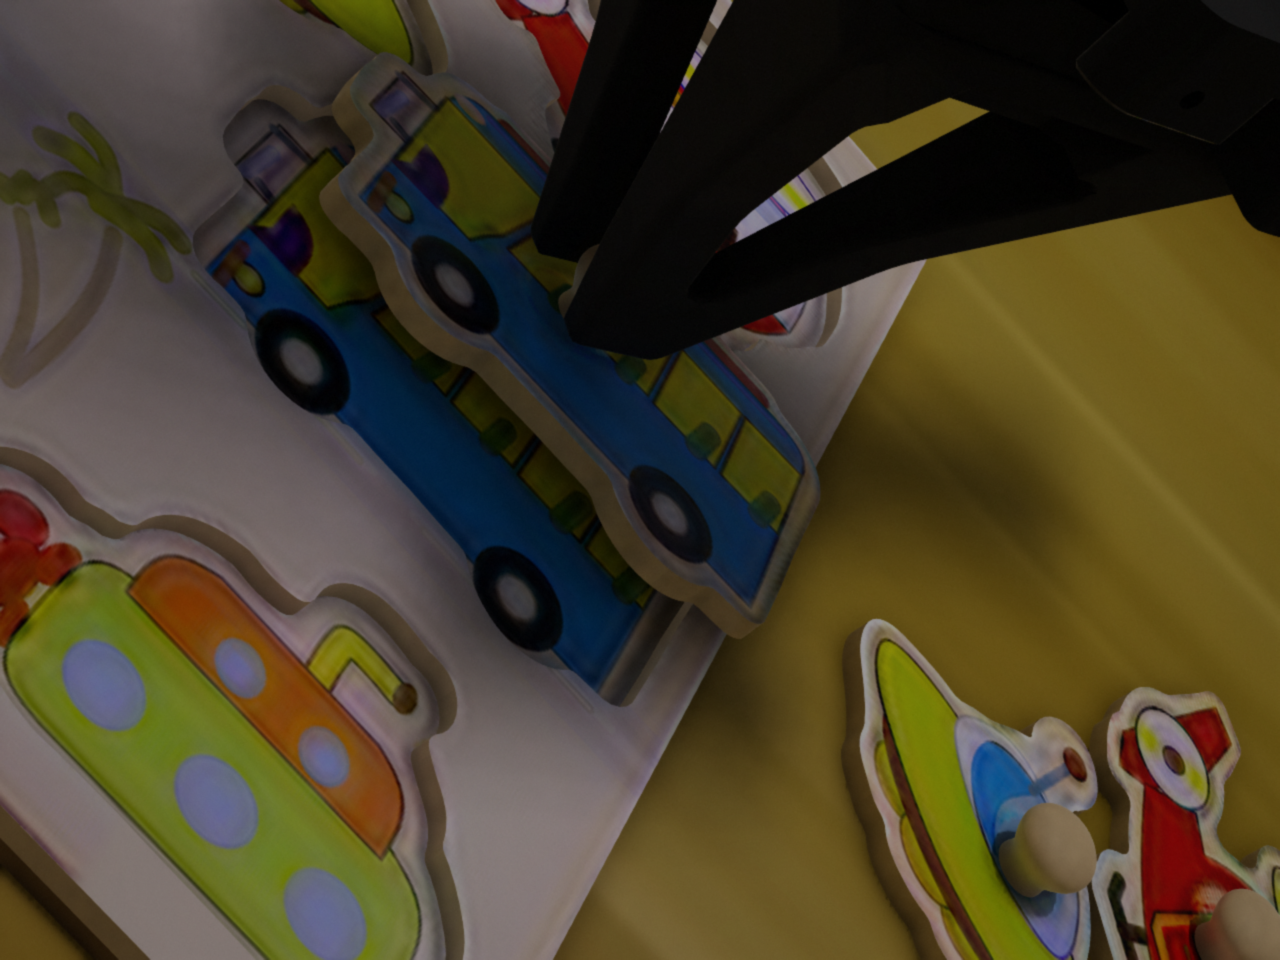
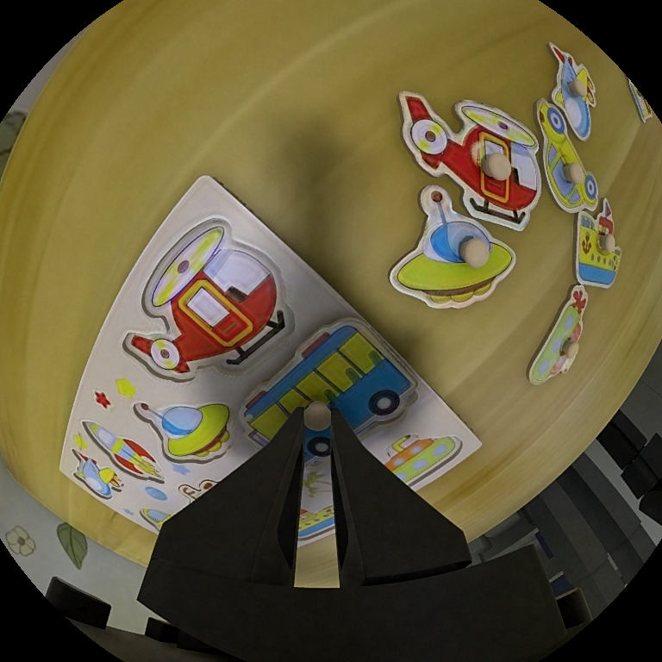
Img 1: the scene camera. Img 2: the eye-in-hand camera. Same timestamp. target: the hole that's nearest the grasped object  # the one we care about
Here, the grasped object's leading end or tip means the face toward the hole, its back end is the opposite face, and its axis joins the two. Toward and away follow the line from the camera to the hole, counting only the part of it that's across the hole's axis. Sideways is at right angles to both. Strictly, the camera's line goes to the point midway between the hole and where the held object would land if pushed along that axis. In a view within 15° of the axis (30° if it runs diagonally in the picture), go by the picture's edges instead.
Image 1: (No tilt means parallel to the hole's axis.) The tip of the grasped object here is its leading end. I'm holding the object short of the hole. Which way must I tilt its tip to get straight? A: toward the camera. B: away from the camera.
B

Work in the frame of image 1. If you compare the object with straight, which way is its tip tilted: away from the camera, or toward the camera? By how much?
Toward the camera, 6.5 degrees

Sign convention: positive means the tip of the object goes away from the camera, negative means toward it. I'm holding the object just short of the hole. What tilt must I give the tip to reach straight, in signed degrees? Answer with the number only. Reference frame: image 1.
6.5

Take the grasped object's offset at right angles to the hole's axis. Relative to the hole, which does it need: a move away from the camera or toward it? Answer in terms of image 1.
toward

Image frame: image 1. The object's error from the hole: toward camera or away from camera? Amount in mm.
Away from camera, 15 mm.

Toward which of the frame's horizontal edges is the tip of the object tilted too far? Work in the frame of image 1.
Toward the bottom edge

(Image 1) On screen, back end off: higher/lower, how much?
Higher, 2.1°

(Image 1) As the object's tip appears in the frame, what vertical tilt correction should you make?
Tip tilted up
